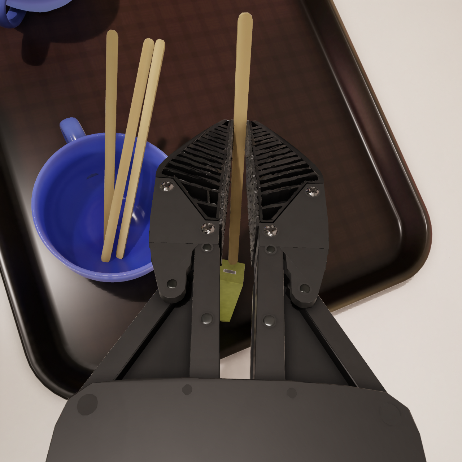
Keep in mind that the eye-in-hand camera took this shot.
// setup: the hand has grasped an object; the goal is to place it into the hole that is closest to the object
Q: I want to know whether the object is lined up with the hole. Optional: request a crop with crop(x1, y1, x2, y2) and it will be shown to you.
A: crop(170, 200, 270, 300)
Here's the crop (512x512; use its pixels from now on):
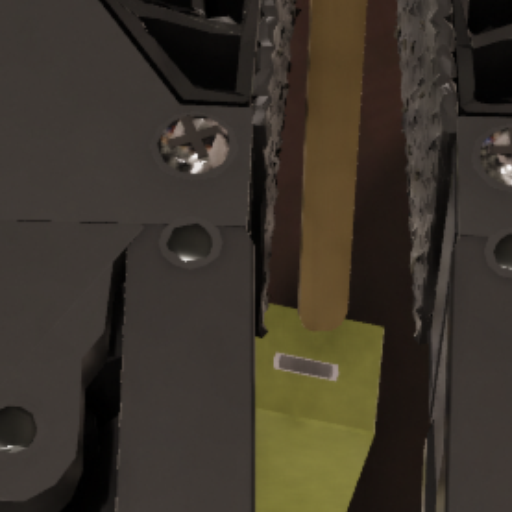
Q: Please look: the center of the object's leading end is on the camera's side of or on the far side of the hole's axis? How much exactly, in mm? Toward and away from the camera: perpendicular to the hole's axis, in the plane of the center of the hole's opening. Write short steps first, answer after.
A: Leading end at [321, 327], hole at [306, 366]
Gap along the axis ≈ 8.1 mm
Pushed straight in, it lands at [308, 369]
Its miss has a component of 1.8 px towards the camera
Scale that way ≈ 6.3 px/mm
Offset = 1.8 / 6.3 = 0.3 mm
Final answer: 0.3 mm to the camera's side
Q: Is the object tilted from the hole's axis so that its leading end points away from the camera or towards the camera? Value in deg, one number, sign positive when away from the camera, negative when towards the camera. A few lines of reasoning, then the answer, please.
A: If it were straight, the object would be seen about 42° from end-on
It's seen about 42° from end-on
Its back end leans 42 - 42 = 0°
Final answer: 0
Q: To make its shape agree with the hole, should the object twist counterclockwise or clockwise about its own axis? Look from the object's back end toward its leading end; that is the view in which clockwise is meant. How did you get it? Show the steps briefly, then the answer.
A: Across its leading end, its midline runs from [300, 329] to [342, 325]
Matched to the hole, that would run from [300, 325] to [343, 329]
So it's rolled about 14° counterclockwise
Final answer: Clockwise
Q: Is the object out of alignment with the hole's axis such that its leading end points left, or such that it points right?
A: Right
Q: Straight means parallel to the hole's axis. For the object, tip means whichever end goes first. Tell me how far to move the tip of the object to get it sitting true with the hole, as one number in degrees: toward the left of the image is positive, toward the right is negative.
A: 10°
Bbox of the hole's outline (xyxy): [277, 354, 334, 379]
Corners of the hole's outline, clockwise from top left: [279, 354], [334, 365], [332, 379], [277, 367]
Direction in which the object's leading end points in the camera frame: [-0.03, 0.73, 0.68]
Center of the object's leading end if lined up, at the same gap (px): [319, 324]
